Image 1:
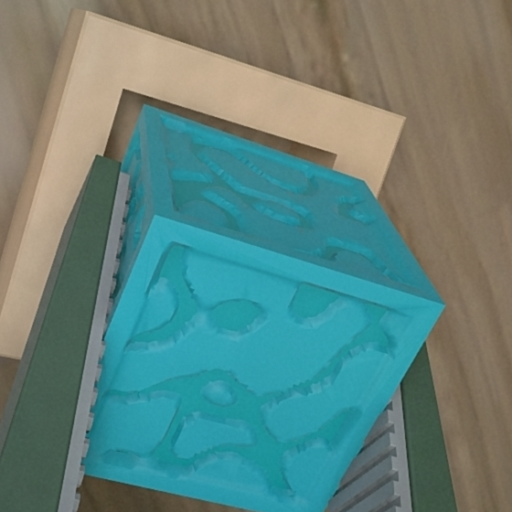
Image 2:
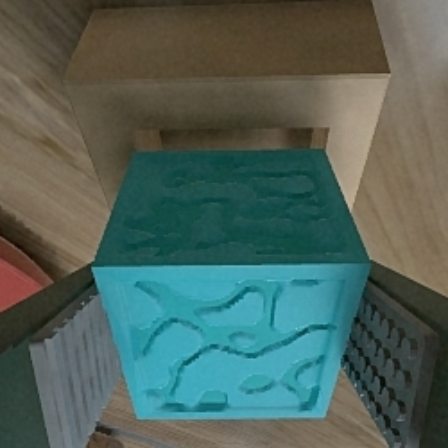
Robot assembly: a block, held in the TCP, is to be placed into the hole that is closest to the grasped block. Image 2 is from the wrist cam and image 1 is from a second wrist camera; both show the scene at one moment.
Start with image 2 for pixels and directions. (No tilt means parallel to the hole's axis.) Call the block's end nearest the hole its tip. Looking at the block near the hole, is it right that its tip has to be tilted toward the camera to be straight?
Yes
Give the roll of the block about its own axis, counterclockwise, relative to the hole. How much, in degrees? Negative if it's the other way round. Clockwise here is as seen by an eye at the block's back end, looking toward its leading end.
-2
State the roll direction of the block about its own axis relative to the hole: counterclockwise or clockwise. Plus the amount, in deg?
clockwise, 2 deg
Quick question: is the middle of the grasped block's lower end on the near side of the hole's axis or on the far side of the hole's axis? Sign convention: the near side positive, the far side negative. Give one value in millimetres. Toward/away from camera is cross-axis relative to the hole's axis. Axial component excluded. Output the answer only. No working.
0
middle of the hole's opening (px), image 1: (199, 232)
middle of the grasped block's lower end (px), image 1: (213, 245)
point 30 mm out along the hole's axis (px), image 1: (234, 272)
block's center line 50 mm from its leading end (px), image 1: (245, 387)
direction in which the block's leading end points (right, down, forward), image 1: [-0.12, -0.45, 0.88]
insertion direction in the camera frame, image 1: [-0.26, -0.26, 0.93]
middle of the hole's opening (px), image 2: (231, 206)
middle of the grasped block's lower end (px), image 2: (228, 233)
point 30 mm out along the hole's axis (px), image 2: (226, 281)
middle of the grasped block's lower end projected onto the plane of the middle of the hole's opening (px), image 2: (230, 207)
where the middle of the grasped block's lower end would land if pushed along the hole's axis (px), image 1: (201, 231)
